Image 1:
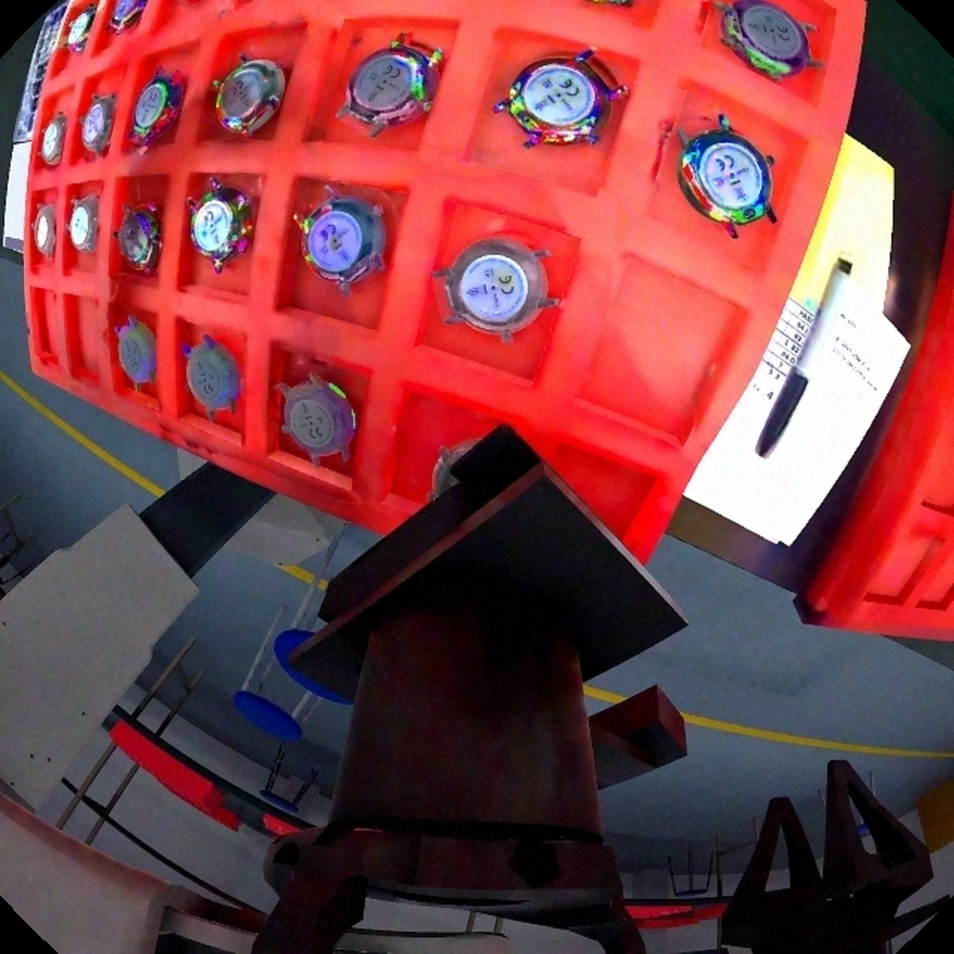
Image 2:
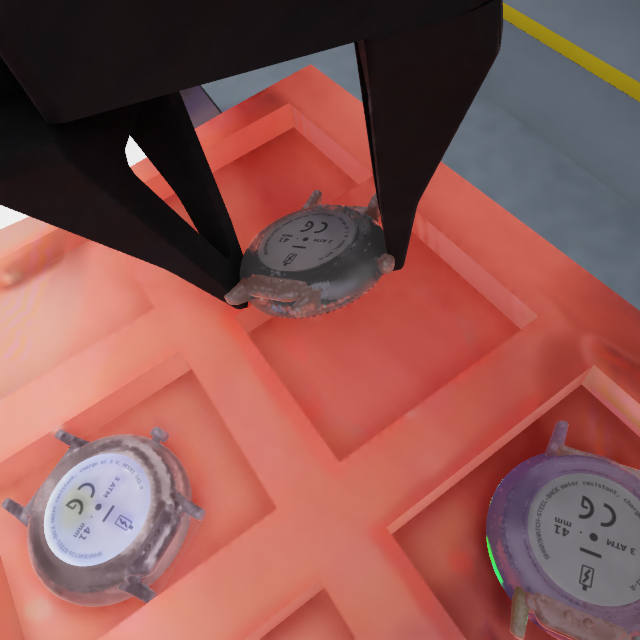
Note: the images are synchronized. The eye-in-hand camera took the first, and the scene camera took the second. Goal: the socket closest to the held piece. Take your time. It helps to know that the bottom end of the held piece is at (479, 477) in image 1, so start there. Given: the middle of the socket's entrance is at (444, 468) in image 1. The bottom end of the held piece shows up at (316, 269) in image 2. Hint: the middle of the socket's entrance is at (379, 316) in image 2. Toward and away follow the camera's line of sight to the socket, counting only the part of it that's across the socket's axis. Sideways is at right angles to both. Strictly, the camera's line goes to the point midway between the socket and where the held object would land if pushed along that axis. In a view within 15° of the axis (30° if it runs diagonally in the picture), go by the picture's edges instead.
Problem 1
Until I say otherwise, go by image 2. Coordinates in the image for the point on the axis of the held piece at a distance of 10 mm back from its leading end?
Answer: (306, 241)

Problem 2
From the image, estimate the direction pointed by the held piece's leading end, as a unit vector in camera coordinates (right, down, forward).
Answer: [0.26, 0.71, 0.66]

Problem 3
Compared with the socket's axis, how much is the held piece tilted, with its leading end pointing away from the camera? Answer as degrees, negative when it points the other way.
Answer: -15

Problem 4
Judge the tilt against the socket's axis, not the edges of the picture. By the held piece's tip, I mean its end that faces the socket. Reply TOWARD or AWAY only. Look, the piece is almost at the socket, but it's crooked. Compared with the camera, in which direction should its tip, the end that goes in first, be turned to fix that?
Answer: AWAY

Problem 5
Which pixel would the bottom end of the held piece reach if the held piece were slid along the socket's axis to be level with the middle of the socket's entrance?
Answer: (320, 290)

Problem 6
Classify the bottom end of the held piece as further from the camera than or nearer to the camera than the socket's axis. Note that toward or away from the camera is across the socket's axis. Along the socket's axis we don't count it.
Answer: further

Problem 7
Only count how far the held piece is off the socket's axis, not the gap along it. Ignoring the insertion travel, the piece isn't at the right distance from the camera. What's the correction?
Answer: Bring it closer to the camera.

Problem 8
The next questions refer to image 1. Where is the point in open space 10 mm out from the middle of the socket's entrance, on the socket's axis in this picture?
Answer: (438, 477)

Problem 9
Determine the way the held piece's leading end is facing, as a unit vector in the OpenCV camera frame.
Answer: [-0.07, -0.57, 0.82]

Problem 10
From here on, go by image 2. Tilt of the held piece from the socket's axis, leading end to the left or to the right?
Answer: right

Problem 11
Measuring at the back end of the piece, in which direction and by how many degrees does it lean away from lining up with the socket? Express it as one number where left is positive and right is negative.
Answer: +7°

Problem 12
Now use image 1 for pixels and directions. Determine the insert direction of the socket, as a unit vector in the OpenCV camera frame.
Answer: [0.20, -0.48, 0.86]

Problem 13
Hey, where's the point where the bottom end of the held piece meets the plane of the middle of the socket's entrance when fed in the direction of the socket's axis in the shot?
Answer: (484, 466)

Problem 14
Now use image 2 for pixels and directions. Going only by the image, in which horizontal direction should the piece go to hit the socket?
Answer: Rightward

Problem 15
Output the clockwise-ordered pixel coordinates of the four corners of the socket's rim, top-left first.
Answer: (231, 316), (409, 205), (540, 316), (339, 463)
